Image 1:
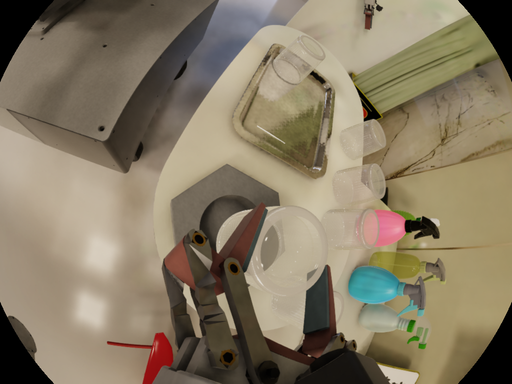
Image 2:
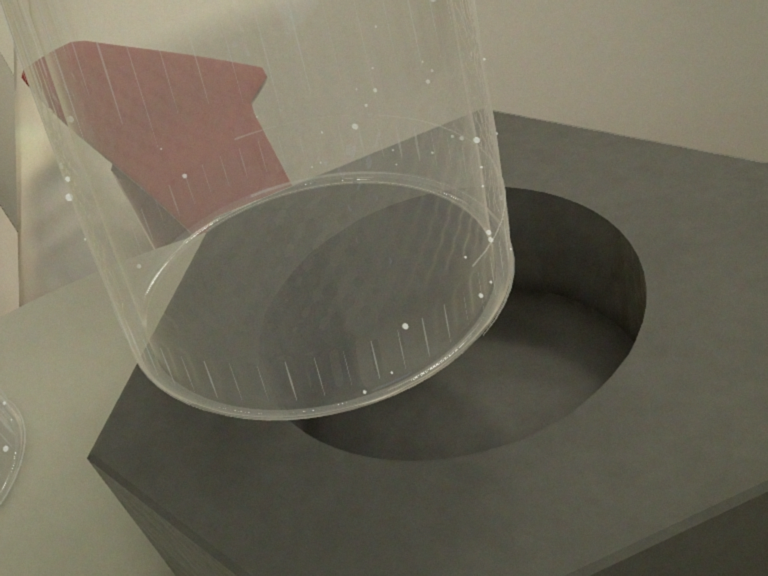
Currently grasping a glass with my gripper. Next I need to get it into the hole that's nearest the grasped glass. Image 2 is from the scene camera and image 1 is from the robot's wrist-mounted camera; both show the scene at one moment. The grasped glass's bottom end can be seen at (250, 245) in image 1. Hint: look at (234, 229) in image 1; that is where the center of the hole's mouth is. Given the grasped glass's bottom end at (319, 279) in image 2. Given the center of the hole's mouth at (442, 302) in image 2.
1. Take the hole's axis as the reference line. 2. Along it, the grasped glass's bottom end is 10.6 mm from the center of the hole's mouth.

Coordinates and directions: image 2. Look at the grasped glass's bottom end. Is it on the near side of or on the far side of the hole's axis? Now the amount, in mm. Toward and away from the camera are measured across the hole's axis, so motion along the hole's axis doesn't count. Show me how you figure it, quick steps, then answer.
Image 2: leading end at (319, 279), hole at (442, 302)
Image 1: leading end at (250, 245), hole at (234, 229)
Let g be the gap along the axis, d the offset away from image 2's camera, and s the offset to the right in image 2
s ≈ -23.0 mm
In image 2 it looks 11.7 mm out along the axis: 0.76 g + 0.65 d + 0.05 s = 11.7
In image 1 it looks 16.4 mm across the axis (down is positive): 0.91 d - 0.41 s = 16.4
Solving: g = 10.4 mm, d = 7.7 mm
Answer: 7.7 mm to the far side
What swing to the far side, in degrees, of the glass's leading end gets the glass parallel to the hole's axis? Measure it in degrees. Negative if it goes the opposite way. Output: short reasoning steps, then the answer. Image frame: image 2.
Leading end at (319, 279)
50 mm back along its center line: (261, 56)
If it were straight, that would be at (235, 66)
The difference has a component of 1.6 px to the far side
At about 2.27 px/mm, that's 1.6 / 2.27 = 0.7 mm
Its tail end leans asin(0.7 / 50) = 1° that way, so its leading end points to the near side
Answer: 1
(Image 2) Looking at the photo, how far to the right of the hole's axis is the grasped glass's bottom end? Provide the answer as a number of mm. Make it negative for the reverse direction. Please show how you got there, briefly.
Leading end at (319, 279), hole at (442, 302)
Gap along the axis ≈ 10.6 mm
Pushed straight in, it lands at (334, 315)
Its miss has a component of 107.1 px left
Scale that way ≈ 4.65 px/mm
Offset = 107.1 / 4.65 = 23.0 mm
Answer: -23.0
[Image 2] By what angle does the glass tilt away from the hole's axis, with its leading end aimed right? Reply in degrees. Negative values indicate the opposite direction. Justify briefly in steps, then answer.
Leading end at (319, 279)
50 mm back along its center line: (261, 56)
If it were straight, that would be at (235, 66)
The difference has a component of 28.1 px right
At about 5.72 px/mm, that's 28.1 / 5.72 = 4.9 mm
Its tail end leans asin(4.9 / 50) = 6° that way, so its leading end points left
Answer: -6
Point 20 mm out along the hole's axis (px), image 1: (240, 230)
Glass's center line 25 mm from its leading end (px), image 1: (258, 246)
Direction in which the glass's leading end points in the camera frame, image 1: [-0.37, 0.19, 0.91]
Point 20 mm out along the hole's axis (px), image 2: (422, 228)
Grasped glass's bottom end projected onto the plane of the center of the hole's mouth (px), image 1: (246, 244)
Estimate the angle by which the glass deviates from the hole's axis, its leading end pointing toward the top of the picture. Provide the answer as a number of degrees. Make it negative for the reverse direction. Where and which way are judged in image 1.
-1
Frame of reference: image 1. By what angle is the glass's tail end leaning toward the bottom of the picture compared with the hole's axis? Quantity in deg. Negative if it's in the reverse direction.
-1
